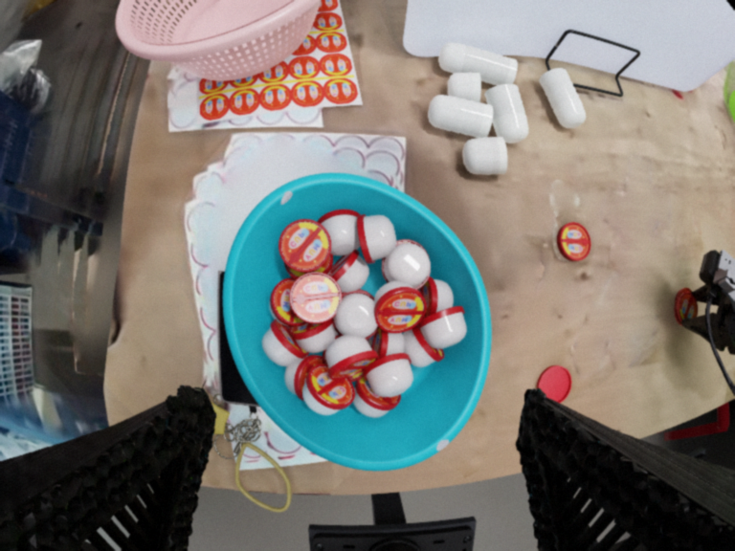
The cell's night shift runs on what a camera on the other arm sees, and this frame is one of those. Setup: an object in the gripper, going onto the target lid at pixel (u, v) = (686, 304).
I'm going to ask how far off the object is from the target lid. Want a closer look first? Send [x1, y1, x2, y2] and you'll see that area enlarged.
[635, 260, 735, 360]
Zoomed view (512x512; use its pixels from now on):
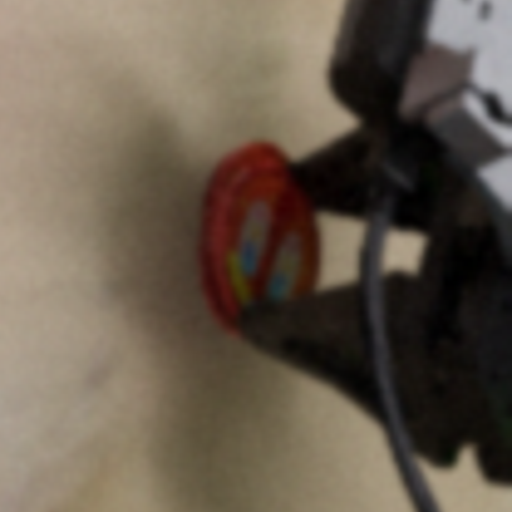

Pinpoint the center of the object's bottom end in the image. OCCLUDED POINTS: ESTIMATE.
(264, 250)

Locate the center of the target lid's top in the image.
(264, 225)

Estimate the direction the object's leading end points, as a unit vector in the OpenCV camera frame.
[0.04, 0.16, 0.99]

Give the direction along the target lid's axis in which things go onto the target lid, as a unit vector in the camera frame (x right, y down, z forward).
[-0.02, 0.10, 0.99]

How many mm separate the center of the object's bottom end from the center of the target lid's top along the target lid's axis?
6.9 mm

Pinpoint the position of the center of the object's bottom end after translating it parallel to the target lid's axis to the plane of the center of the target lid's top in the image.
(248, 251)

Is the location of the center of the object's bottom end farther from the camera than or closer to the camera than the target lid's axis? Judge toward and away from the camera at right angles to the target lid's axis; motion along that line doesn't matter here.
Closer

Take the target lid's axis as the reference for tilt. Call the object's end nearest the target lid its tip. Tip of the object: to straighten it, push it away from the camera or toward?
Toward

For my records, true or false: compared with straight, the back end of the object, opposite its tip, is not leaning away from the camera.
True
